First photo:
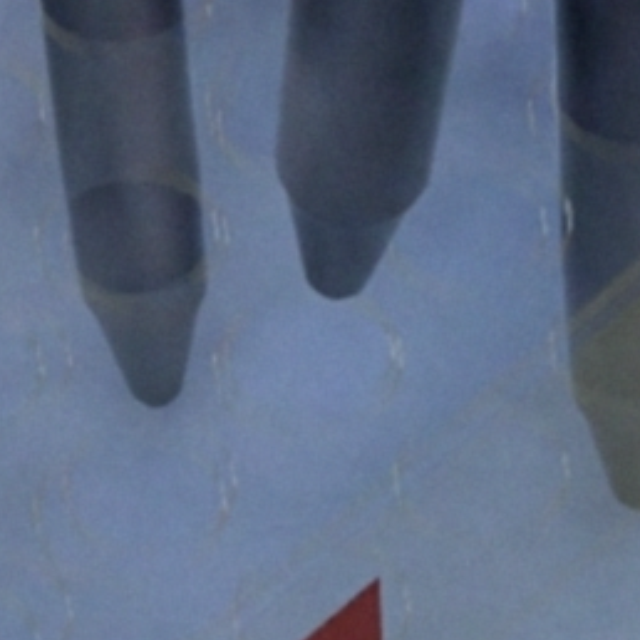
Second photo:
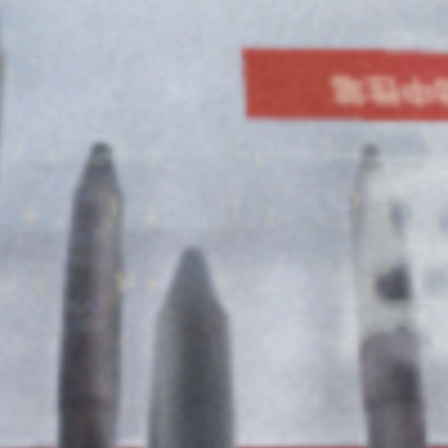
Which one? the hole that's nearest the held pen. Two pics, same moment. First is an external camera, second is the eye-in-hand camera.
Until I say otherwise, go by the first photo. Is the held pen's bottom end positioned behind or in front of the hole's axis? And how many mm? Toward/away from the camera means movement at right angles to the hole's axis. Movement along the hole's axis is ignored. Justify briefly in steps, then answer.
The first photo: leading end at [335, 285], hole at [308, 355]
The second photo: leading end at [192, 253], hole at [192, 214]
Let g be the gap along the axis, d the offset away from the first photo's camera, and s the offset to the right in the first photo
s ≈ 2.0 mm
In the first photo it looks 4.6 mm out along the axis: 0.64 g + 0.77 d = 4.6
In the second photo it looks -0.2 mm across the axis (right is positive): -0.72 d - 0.69 s = -0.2
Solving: g = 9.2 mm, d = -1.6 mm
So: In front, 1.6 mm
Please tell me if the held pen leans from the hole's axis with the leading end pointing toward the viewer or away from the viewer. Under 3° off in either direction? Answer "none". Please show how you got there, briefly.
If it were straight, the held pen would be seen about 41° from end-on
It's seen about 37° from end-on
Its tail end leans 41 - 37 = 4° toward the viewer, so its leading end points away from the viewer
So: Away
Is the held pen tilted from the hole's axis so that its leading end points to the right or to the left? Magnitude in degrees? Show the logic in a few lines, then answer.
Leading end at [335, 285]
20 mm back along its center line: [362, 96]
If it were straight, that would be at [330, 79]
The difference has a component of 31.5 px to the right
At about 15.91 px/mm, that's 31.5 / 15.91 = 2.0 mm
Its tail end leans asin(2.0 / 20) = 6° that way, so its leading end points to the left
So: Left, 6°
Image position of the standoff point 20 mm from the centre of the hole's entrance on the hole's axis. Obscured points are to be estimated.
[301, 158]
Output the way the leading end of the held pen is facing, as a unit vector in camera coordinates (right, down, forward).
[0.00, 0.59, 0.81]
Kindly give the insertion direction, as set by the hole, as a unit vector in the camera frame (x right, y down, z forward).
[0.09, 0.65, 0.76]
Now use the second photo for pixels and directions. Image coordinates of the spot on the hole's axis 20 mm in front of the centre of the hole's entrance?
[194, 329]
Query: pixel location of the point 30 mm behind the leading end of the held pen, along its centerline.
[191, 428]
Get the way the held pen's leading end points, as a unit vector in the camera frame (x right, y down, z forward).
[-0.01, -0.80, 0.59]
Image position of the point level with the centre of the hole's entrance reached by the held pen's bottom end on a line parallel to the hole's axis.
[191, 203]
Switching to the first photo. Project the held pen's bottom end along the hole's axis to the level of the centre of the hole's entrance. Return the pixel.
[337, 373]
